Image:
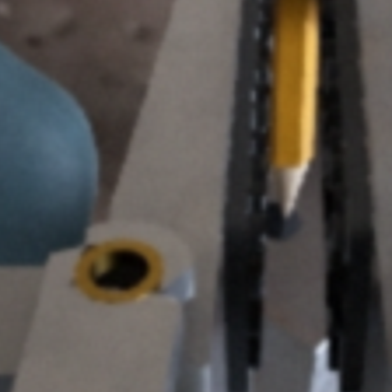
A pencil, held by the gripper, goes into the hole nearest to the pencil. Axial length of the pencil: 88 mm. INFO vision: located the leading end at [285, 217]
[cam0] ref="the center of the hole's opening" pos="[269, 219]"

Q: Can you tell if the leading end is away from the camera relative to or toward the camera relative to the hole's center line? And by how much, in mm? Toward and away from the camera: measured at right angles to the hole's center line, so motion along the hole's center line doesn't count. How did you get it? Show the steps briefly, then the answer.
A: Leading end at [285, 217], hole at [269, 219]
Gap along the axis ≈ 2.8 mm
Pushed straight in, it lands at [283, 231]
Its miss has a component of 9.0 px toward the camera
Scale that way ≈ 3.82 px/mm
Offset = 9.0 / 3.82 = 2.4 mm
Answer: Toward, 2.4 mm
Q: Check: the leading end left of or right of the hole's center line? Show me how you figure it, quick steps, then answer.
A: Leading end at [285, 217], hole at [269, 219]
Gap along the axis ≈ 2.8 mm
Pushed straight in, it lands at [283, 231]
Its miss has a component of 15.8 px right
Scale that way ≈ 6.07 px/mm
Offset = 15.8 / 6.07 = 2.6 mm
Answer: Right
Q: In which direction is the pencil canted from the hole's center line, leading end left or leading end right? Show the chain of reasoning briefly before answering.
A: Leading end at [285, 217]
30 mm back along its center line: [291, 54]
If it were straight, that would be at [309, 58]
The difference has a component of 18.2 px left
At about 6.74 px/mm, that's 18.2 / 6.74 = 2.7 mm
Its rear end leans asin(2.7 / 30) = 5° that way, so its leading end points right
Answer: Right
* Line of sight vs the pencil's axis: 53°
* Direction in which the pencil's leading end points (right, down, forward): [-0.03, 0.87, 0.48]
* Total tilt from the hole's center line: 5°
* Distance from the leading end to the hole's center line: 3.5 mm
